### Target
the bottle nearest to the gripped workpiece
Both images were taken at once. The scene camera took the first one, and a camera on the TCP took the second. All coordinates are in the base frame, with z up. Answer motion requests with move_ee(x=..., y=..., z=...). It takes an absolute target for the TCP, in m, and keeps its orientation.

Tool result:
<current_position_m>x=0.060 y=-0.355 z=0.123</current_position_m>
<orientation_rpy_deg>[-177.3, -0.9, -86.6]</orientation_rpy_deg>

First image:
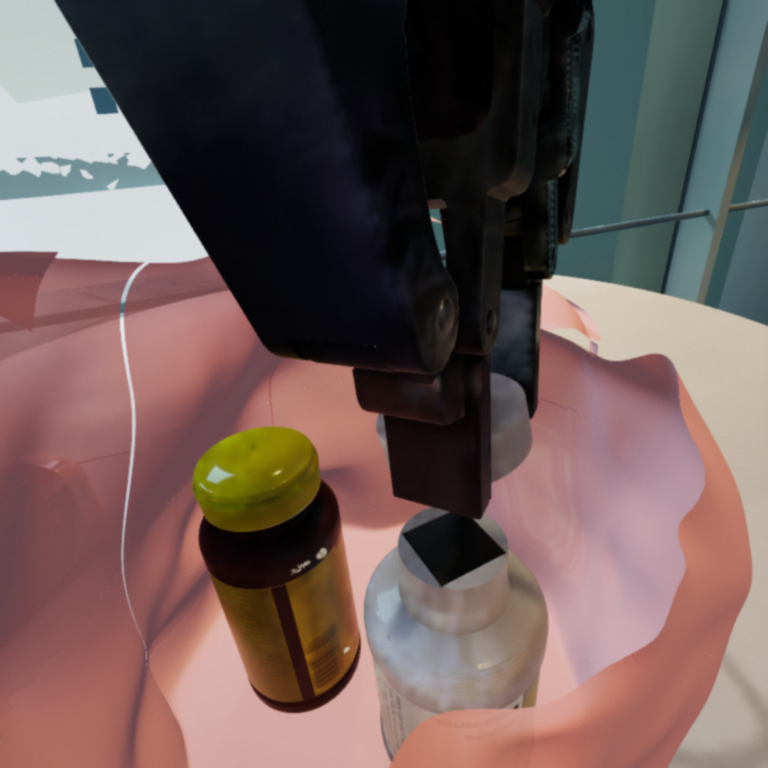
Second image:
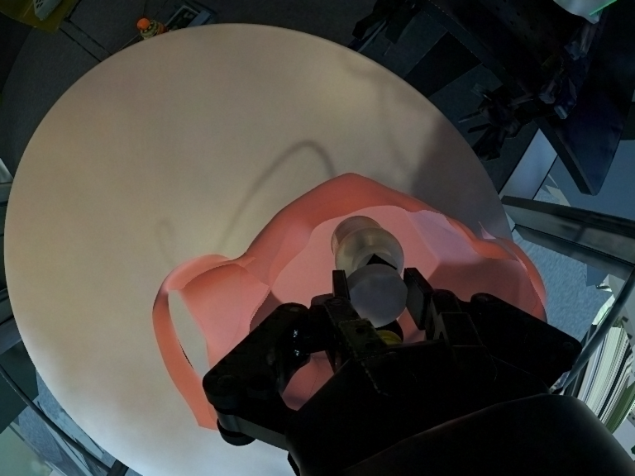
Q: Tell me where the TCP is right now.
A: x=0.060 y=-0.355 z=0.123
